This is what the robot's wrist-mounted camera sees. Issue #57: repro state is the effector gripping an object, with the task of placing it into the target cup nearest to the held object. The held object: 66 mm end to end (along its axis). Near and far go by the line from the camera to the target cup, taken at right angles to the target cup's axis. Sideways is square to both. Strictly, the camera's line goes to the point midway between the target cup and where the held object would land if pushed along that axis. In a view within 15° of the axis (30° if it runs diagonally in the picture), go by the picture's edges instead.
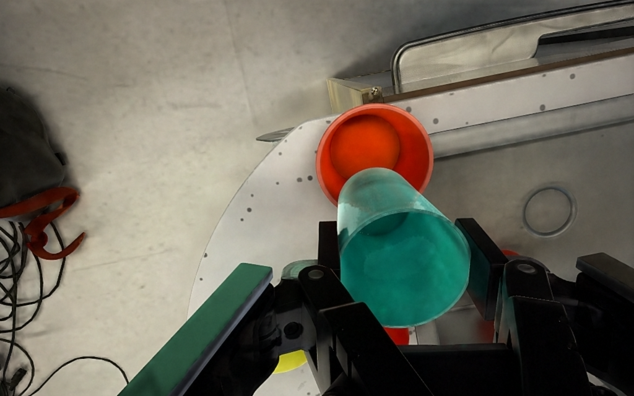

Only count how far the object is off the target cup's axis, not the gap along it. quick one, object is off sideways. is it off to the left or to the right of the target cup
to the left

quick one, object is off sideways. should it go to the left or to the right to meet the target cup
to the right

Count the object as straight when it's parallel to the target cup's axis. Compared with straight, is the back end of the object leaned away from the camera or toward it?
Away from the camera

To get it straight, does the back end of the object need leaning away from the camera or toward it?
Toward the camera

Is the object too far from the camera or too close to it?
Too far from the camera, by 15.9 mm.

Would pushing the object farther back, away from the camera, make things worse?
Yes
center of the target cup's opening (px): [374, 163]
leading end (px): [374, 202]
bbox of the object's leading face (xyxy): [337, 166, 412, 235]
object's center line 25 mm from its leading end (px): [383, 223]
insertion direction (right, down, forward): [-0.02, -0.29, 0.96]
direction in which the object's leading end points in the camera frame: [-0.03, -0.37, 0.93]
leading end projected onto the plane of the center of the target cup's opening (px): [373, 199]
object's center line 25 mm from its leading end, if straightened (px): [383, 219]
